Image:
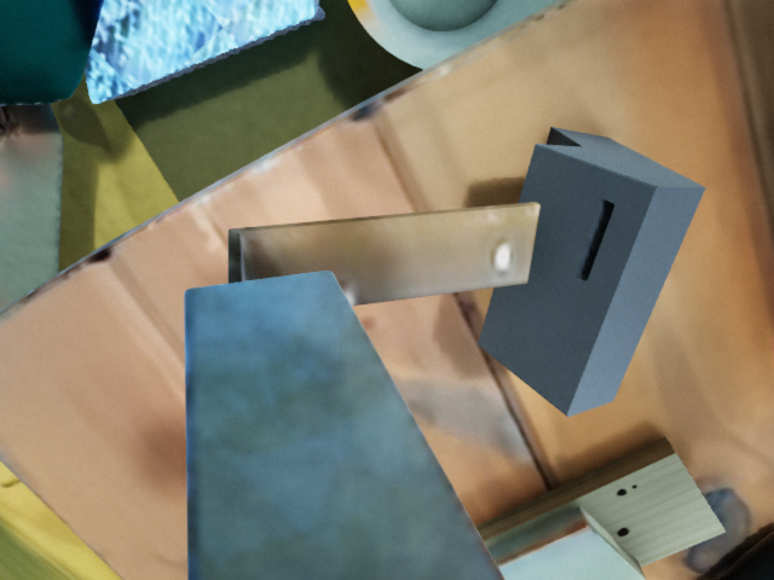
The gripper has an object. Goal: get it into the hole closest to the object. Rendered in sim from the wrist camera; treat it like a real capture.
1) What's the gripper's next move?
Tilt the object's back end 20 degrees closer to the camera, pivoting on its leading end. Move the object 0.5 mm down in the image and 0.6 mm farther from the camera. Then guide it straight in.
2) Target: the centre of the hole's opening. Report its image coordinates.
(594,241)
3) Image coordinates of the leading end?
(532,243)
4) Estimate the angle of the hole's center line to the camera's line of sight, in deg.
36
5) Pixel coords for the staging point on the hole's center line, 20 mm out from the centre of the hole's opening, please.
(538,245)
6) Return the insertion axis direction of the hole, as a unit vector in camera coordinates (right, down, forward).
[0.83, -0.10, 0.55]
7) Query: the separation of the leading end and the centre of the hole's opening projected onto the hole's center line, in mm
22.4
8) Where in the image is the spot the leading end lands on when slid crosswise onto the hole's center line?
(530,246)
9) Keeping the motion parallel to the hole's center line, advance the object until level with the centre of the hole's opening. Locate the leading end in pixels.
(596,238)
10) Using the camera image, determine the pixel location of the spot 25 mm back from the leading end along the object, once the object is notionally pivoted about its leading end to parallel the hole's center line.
(444,250)
